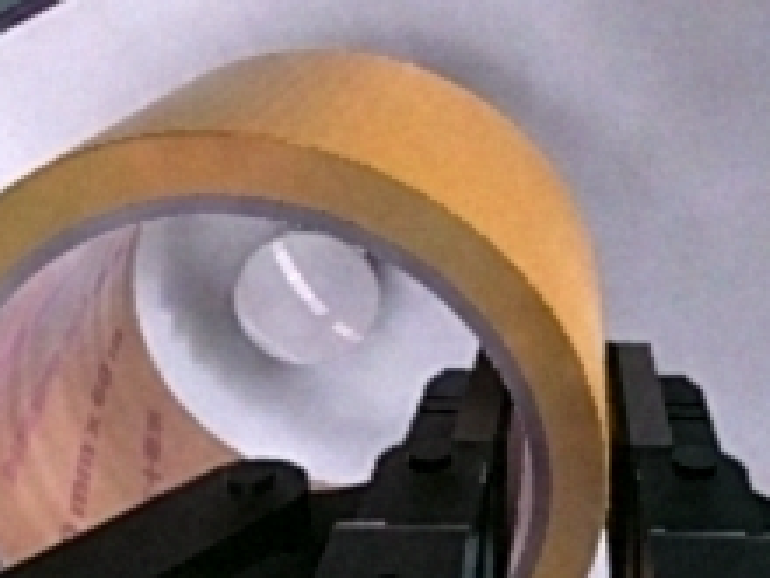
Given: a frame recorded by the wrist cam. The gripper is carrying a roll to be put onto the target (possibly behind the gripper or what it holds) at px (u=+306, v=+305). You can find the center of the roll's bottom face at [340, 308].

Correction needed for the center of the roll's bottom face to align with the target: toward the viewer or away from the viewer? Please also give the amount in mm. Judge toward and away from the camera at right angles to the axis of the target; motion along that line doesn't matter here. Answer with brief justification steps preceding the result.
Leading end at [340, 308], target at [306, 305]
Gap along the axis ≈ 20.3 mm
Pushed straight on, it lands at [348, 269]
Its miss has a component of 44.1 px toward the viewer
Scale that way ≈ 4.62 px/mm
Offset = 44.1 / 4.62 = 9.5 mm
So: away, 9.5 mm
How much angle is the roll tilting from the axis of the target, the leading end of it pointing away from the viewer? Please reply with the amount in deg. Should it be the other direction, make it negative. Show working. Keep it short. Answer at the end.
If it were straight, the roll would be seen about 23° from end-on
It's seen about 27° from end-on
Its back end leans 27 - 23 = 4° away from the viewer, so its leading end points toward the viewer
So: -4
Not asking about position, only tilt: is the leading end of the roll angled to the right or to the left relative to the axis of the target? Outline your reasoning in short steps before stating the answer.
Leading end at [340, 308]
30 mm back along its center line: [299, 387]
If it were straight, that would be at [325, 382]
The difference has a component of 24.9 px to the left
At about 6.58 px/mm, that's 24.9 / 6.58 = 3.8 mm
Its back end leans asin(3.8 / 30) = 7° that way, so its leading end points to the right
So: right
